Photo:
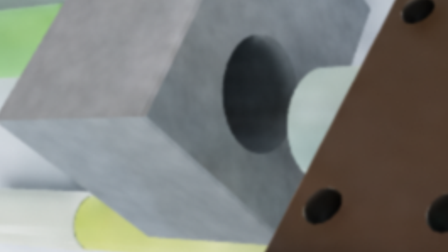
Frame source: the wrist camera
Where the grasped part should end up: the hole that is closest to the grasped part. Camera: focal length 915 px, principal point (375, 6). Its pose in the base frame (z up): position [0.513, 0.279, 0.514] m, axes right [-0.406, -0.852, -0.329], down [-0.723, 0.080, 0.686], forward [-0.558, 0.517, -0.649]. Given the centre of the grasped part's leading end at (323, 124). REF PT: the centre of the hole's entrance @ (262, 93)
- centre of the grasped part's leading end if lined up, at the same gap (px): (322, 91)
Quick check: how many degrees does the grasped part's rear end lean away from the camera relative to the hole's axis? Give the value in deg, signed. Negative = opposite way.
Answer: -4
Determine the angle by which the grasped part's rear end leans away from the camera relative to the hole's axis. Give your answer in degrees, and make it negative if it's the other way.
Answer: -4
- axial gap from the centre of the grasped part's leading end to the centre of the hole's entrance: 10.2 mm
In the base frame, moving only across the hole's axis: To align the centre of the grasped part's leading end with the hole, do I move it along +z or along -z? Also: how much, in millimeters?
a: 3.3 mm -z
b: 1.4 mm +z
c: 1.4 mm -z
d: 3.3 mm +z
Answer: a
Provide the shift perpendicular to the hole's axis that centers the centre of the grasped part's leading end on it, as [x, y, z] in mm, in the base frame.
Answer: [3.1, 0.0, -3.3]
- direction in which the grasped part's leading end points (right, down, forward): [-0.82, 0.08, 0.57]
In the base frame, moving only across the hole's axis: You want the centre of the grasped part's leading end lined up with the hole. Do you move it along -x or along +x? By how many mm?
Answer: 3.1 mm +x
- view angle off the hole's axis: 52 degrees
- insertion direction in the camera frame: [-0.85, 0.08, 0.52]
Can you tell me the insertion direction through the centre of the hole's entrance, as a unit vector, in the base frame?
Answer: [0.00, 1.00, 0.00]
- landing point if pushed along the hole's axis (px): (262, 125)
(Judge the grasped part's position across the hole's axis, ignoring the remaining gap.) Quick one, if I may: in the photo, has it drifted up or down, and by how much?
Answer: Down, 4.5 mm
